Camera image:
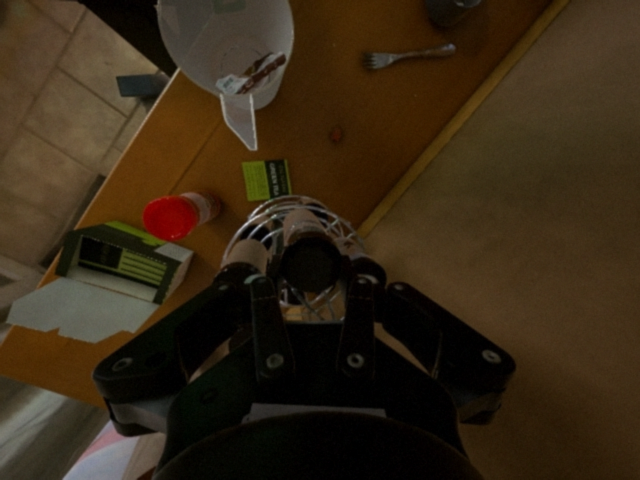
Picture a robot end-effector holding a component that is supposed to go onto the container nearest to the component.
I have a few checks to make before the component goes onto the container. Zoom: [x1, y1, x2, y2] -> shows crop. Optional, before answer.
[250, 190, 350, 290]
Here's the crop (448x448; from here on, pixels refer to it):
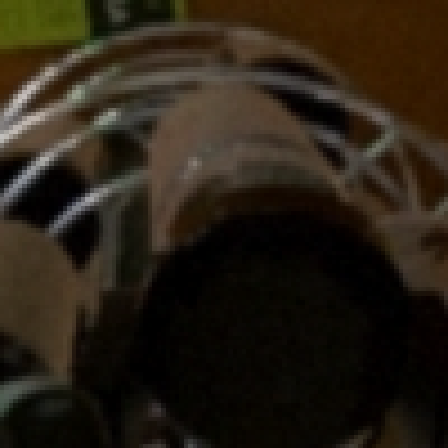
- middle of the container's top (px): (255, 236)
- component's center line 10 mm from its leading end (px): (277, 337)
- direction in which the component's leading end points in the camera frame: [-0.04, -0.38, 0.92]
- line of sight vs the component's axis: 27°
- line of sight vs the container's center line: 19°
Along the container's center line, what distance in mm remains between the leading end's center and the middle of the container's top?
Unclear from this far: roughly 29 to 51 mm. A closer look would settle it.
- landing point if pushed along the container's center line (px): (248, 227)
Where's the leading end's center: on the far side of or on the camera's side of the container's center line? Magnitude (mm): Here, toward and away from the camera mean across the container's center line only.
camera's side, 2 mm
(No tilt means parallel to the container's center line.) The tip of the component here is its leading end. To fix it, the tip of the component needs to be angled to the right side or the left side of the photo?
It needs to be angled to the left side.
